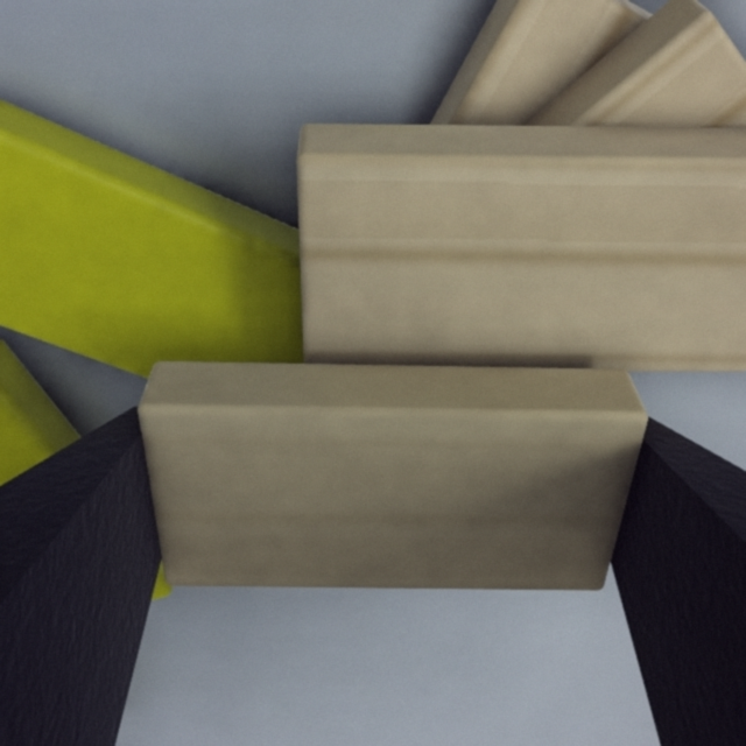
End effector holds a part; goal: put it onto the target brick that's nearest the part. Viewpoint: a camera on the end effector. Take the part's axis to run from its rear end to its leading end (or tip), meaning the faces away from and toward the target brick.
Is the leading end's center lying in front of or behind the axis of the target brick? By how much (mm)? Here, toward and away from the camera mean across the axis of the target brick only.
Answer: 14 mm behind
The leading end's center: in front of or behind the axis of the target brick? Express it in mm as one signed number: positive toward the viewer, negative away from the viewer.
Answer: -14
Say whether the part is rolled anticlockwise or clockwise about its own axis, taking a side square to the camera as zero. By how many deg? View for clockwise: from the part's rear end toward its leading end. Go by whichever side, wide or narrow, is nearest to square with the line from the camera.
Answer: 3.8 degrees clockwise
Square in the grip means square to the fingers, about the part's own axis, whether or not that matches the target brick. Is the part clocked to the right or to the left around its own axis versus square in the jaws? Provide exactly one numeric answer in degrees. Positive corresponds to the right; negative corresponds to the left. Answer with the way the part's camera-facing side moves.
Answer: 0.0
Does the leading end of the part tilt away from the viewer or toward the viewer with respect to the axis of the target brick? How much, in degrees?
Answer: 3.4 degrees away
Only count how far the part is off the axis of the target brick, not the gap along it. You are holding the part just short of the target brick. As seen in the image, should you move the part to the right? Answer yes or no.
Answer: Yes
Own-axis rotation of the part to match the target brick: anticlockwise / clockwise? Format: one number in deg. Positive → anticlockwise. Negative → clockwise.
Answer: 0.5
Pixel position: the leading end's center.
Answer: (388, 455)
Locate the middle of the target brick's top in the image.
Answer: (544, 276)
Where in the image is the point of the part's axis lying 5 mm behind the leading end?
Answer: (389, 493)
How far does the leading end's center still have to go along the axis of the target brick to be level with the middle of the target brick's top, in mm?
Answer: 3 mm
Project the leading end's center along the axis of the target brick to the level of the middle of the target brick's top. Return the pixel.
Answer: (386, 432)
